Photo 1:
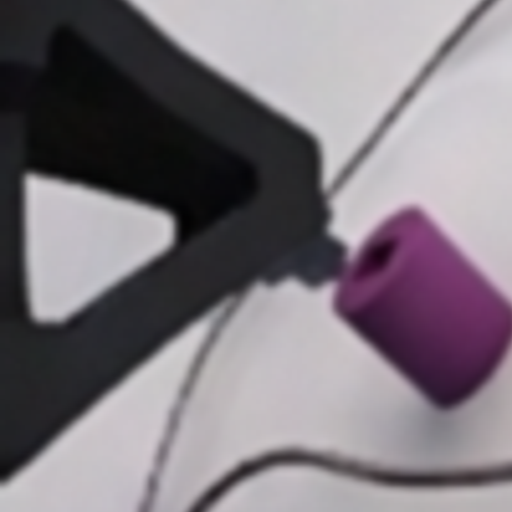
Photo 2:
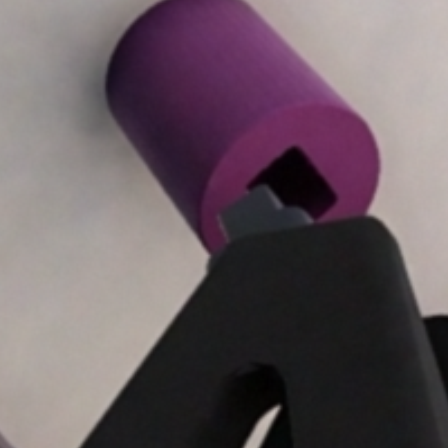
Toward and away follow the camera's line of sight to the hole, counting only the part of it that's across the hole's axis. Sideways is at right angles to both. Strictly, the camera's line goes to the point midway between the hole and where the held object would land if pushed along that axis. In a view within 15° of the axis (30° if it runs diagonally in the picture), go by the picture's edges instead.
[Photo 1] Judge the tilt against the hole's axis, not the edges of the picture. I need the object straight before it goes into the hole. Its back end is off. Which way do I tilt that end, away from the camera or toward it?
Away from the camera.
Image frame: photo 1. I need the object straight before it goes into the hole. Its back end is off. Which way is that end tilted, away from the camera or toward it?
Toward the camera.
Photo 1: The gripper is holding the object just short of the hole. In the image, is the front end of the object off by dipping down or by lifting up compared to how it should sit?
up
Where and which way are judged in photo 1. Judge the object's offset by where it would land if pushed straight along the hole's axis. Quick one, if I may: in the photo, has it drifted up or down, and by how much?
Down, 5.8 mm
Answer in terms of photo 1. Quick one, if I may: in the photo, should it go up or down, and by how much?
Up, 5.8 mm
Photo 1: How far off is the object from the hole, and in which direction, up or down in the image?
5.8 mm down
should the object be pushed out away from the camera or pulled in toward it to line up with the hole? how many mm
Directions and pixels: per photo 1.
pulled in toward the camera, 1.4 mm
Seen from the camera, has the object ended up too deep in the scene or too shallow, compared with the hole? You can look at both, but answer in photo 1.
Too deep
